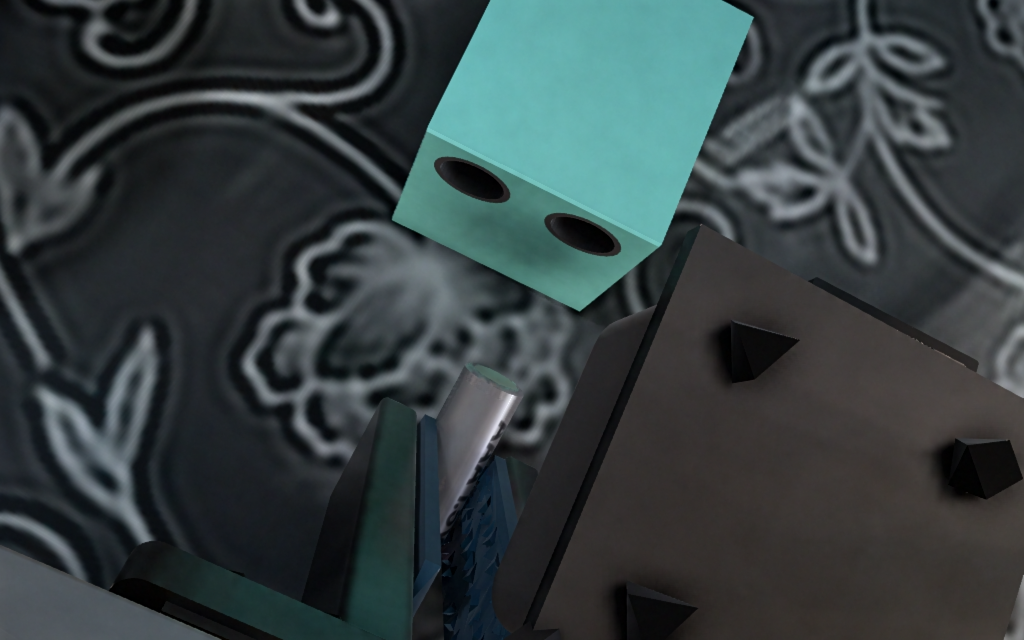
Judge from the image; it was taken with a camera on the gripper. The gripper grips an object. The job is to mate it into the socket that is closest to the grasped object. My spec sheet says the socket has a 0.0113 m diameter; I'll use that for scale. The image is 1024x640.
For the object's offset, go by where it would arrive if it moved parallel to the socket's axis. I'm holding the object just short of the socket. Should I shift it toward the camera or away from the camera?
I should shift it away from the camera.
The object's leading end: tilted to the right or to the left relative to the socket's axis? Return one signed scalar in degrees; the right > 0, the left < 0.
5
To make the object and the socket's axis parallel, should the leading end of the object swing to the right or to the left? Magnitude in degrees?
5° left
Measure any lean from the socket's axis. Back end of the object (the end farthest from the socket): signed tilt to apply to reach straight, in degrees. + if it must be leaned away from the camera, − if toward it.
-25°
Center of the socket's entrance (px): [582, 235]
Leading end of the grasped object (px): [496, 376]
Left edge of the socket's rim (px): [550, 221]
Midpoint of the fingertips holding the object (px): [435, 485]
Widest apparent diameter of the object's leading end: 66 px
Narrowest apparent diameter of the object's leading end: 12 px
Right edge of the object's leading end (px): [525, 391]
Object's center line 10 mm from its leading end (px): [466, 431]
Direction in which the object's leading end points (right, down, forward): [0.47, -0.87, -0.13]
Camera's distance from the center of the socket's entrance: 18.5 cm
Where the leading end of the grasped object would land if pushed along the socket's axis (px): [564, 220]
